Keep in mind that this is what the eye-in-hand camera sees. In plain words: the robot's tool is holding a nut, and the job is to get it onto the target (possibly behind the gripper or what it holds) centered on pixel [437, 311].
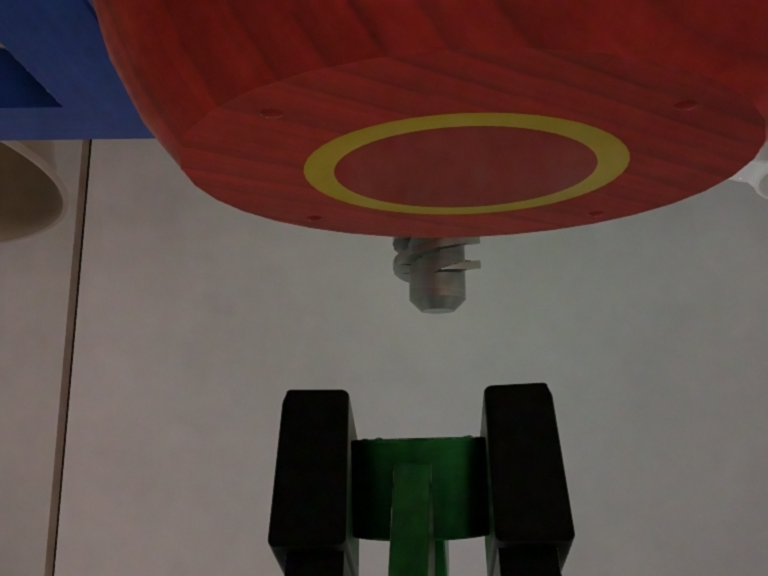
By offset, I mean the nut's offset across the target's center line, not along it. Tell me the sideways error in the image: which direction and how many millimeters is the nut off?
Left, 2 mm

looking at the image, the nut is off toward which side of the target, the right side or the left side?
the left side

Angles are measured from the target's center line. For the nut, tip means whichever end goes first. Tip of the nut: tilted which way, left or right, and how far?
2° to the left

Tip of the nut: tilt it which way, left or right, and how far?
2° to the right

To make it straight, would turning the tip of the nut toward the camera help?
No

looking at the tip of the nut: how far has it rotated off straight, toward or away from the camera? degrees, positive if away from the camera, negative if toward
-3°
